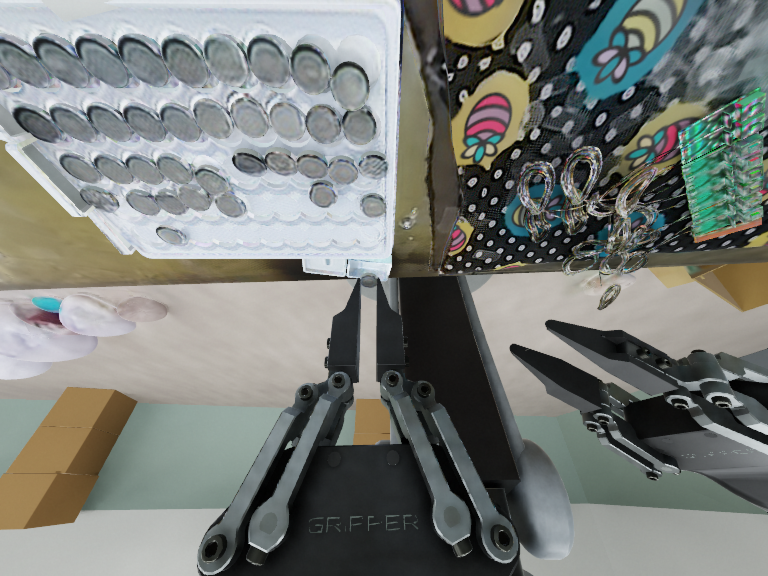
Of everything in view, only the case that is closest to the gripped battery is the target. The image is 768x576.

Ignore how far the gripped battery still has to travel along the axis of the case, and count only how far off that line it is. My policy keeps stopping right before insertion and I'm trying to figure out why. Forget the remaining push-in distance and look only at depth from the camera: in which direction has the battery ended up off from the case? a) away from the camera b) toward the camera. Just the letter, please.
b
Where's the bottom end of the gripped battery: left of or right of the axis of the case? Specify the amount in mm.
Right, 0.3 mm
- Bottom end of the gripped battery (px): [368, 278]
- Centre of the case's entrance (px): [368, 270]
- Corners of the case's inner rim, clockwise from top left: [350, 260], [390, 265], [385, 280], [348, 276]
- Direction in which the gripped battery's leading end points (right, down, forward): [-0.02, -0.76, 0.65]
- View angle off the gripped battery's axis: 47°
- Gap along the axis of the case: 9.6 mm
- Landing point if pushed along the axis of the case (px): [369, 266]
